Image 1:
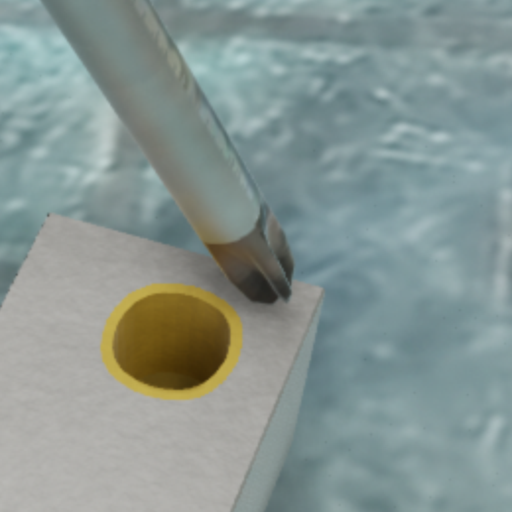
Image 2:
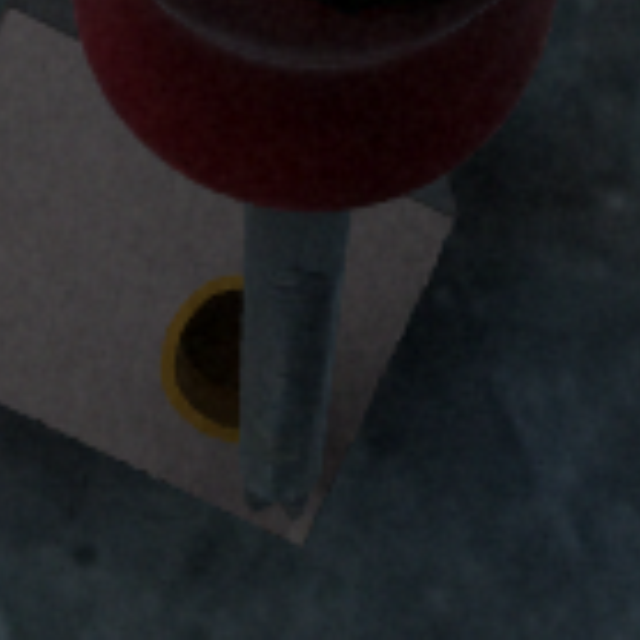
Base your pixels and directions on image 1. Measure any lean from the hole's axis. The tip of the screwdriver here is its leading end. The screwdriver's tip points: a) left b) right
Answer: b
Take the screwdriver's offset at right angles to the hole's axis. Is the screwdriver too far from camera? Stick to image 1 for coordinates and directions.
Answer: Yes
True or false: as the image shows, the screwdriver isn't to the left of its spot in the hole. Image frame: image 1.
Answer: True
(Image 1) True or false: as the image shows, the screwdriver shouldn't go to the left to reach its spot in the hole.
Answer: False
